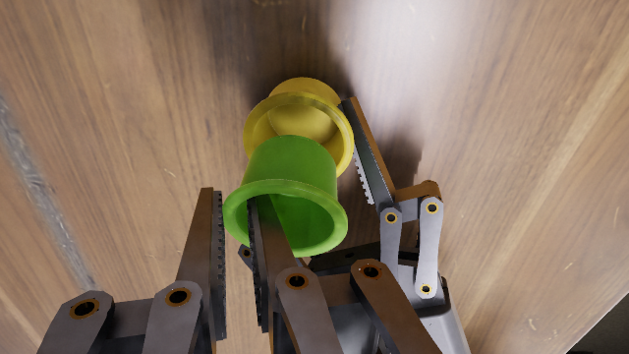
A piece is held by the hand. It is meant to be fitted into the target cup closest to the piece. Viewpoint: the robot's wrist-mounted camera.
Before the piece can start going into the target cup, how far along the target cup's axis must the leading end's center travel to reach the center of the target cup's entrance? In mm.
14 mm
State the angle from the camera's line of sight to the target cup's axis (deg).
34°
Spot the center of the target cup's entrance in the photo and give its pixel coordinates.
[297, 146]
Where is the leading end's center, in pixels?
[293, 163]
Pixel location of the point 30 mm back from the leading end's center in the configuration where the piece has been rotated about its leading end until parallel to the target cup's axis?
[285, 208]
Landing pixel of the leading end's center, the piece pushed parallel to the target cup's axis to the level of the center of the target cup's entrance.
[296, 146]
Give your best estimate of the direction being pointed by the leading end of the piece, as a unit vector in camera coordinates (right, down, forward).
[0.07, -0.75, 0.66]
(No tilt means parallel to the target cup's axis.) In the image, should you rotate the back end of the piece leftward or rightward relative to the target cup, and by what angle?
Leftward, 2°
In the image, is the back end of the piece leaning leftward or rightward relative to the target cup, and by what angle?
Rightward, 2°
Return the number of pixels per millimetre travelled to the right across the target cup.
2.0
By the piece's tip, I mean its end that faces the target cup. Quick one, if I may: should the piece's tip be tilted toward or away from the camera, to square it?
Away
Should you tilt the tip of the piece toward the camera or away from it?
away
